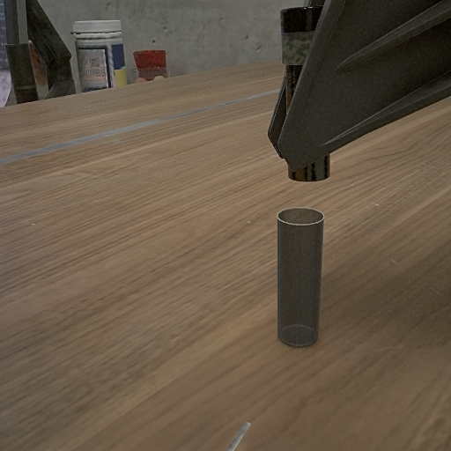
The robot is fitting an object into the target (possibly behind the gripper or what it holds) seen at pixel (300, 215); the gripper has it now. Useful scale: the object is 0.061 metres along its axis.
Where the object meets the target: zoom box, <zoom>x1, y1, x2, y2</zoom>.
<zoom>250, 140, 360, 250</zoom>
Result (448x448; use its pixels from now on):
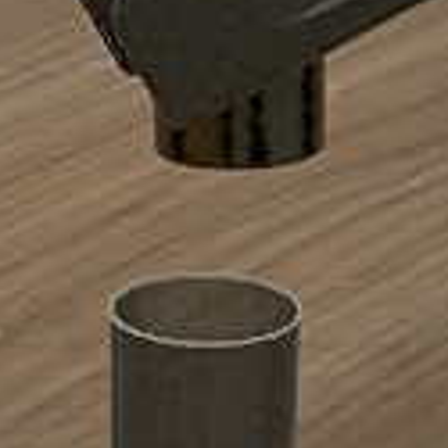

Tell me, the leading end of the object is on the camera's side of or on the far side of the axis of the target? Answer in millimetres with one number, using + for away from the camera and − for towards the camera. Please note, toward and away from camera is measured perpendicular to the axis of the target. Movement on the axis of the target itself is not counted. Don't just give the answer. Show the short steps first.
Lower end at [239, 149], target at [204, 307]
Gap along the axis ≈ 17.1 mm
Pushed straight in, it lands at [235, 319]
Its miss has a component of 11.4 px towards the camera
Scale that way ≈ 3.82 px/mm
Offset = 11.4 / 3.82 = 3.0 mm
So: -3.0

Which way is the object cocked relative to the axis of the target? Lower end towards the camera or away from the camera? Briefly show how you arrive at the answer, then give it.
If it were straight, the object would be seen about 72° from end-on
It's seen about 75° from end-on
Its rear end leans 75 - 72 = 3° away from the camera, so its lower end points towards the camera
So: Towards

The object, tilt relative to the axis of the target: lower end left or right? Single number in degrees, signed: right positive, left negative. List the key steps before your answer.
Lower end at [239, 149]
10 mm back along its center line: [238, 44]
If it were straight, that would be at [242, 45]
The difference has a component of 3.8 px left
At about 10.97 px/mm, that's 3.8 / 10.97 = 0.3 mm
Its rear end leans asin(0.3 / 10) = 2° that way, so its lower end points right
So: 2

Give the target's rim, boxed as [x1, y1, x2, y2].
[114, 274, 296, 341]

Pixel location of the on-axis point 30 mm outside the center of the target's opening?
[210, 7]

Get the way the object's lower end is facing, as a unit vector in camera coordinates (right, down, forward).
[0.06, 0.94, 0.34]

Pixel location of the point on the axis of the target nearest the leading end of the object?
[208, 139]
